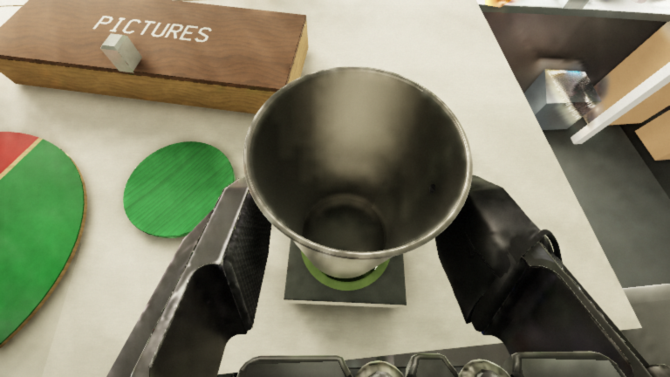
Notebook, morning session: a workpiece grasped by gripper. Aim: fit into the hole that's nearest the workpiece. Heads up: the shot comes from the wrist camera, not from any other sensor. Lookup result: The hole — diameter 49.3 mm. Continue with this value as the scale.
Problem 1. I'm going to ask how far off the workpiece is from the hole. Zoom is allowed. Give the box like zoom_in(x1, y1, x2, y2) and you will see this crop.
zoom_in(160, 90, 440, 370)
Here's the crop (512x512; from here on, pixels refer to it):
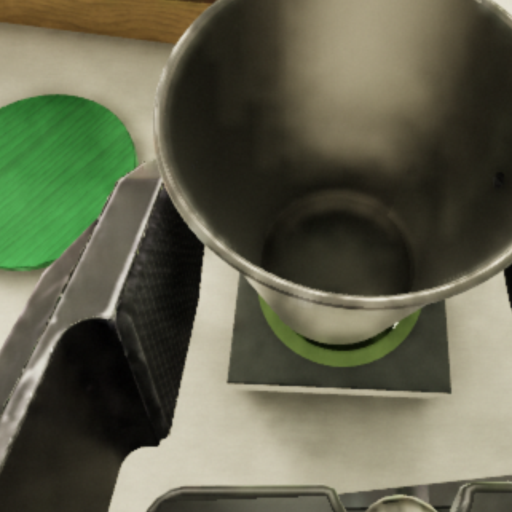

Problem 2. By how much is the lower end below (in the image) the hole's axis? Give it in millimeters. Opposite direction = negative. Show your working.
Lower end at x=337, y=266, hole at x=341, y=278
Gap along the axis ≈ 32.2 mm
Pushed straight in, it lands at x=332, y=292
Its miss has a component of 14.1 px toward the bottom of the picture
Scale that way ≈ 2.81 px/mm
Offset = 14.1 / 2.81 = 5.0 mm
Answer: +5.0

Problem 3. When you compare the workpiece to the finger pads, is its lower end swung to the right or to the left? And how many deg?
right, 1 degree

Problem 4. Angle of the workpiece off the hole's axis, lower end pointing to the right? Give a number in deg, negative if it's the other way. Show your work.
Lower end at x=337, y=266
50 mm back along its center line: x=348, y=193
If it were straight, that would be at x=350, y=196
The difference has a component of 2.1 px to the left
At about 4.9 px/mm, that's 2.1 / 4.9 = 0.4 mm
Its back end leans asin(0.4 / 50) = 0° that way
Answer: 0

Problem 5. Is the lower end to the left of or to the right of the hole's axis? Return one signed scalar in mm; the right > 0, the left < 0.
-3.2

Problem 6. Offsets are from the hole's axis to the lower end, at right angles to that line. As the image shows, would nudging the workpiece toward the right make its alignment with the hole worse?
No
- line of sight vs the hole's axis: 15 degrees
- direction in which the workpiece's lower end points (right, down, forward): [-0.02, 0.45, 0.89]
